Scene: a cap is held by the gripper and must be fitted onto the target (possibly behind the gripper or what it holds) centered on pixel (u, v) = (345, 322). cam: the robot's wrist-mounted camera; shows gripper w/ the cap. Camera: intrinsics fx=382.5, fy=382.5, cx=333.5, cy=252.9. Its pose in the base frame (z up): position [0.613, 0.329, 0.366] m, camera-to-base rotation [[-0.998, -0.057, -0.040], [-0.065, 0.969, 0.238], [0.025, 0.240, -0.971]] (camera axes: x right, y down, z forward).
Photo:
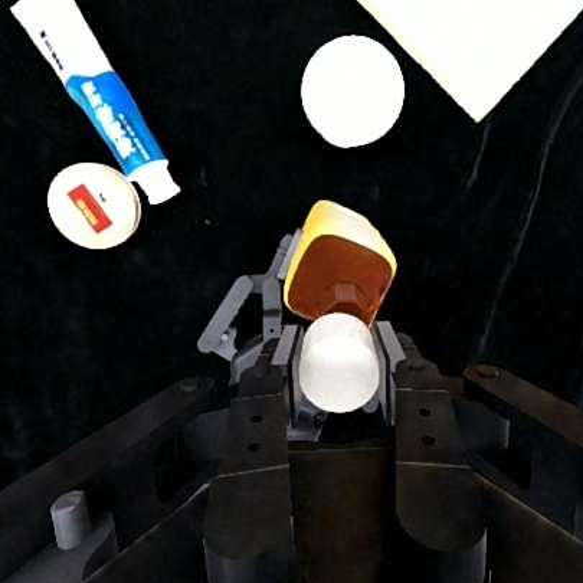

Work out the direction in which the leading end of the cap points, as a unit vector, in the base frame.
[-0.02, 0.07, -1.00]
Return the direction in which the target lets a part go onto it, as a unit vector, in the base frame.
[0.00, 0.00, -1.00]
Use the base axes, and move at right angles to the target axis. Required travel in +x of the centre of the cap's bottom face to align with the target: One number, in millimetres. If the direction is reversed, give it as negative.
-3.4
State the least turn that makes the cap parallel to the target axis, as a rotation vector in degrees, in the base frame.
[-4, -1, 0]
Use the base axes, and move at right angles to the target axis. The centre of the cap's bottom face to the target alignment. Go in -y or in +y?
-y
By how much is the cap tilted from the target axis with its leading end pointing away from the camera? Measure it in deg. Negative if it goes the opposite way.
4.1
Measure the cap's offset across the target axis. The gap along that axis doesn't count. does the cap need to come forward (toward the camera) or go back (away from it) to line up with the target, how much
forward, 3.8 mm
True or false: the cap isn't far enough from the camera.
False
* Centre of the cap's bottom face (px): (338, 346)
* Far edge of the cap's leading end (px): (341, 379)
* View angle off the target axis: 24.3°
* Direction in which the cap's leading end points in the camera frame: [-0.01, -0.17, 0.99]
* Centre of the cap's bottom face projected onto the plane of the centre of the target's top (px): (336, 331)
